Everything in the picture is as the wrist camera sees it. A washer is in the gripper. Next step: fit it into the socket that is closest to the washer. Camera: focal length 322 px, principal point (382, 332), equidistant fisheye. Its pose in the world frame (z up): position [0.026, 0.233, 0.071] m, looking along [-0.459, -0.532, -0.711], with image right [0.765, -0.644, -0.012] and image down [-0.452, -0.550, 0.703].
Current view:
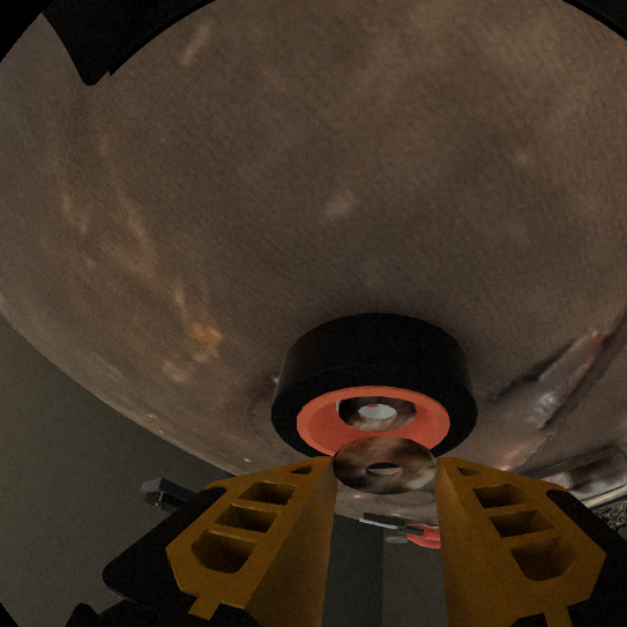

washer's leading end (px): (384, 465)
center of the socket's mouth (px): (372, 433)
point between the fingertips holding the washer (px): (384, 470)
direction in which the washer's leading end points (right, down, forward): [0.01, -0.56, 0.83]
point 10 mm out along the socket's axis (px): (371, 460)
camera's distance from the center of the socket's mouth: 10.9 cm
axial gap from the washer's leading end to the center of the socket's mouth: 14.1 mm
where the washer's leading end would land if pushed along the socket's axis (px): (384, 424)
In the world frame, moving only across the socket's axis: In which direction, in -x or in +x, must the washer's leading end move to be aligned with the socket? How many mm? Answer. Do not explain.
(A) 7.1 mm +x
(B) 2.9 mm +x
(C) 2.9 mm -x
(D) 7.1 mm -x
D
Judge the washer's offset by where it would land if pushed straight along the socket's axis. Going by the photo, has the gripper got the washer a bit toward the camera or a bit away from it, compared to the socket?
A bit toward the camera, 6.3 mm.
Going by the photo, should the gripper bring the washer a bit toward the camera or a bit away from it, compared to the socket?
A bit away from the camera, 6.3 mm.
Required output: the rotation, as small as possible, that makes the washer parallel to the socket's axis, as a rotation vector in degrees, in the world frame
[8, -7, 0]
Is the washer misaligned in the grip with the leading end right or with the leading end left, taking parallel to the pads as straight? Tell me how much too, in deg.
Hard to tell from this view: somewhere between 22° left and 13° right. A closer look or another angle would help.
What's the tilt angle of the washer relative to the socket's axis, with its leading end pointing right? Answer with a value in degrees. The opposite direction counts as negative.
0
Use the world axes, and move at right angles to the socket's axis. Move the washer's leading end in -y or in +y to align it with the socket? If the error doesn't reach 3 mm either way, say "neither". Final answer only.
neither
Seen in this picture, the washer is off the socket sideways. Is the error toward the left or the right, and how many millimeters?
Toward the right, 3.9 mm
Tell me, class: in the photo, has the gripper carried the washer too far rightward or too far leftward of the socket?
It has carried it too far rightward.
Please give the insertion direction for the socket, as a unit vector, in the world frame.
[0.00, 0.00, -1.00]
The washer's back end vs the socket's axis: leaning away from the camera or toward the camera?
toward
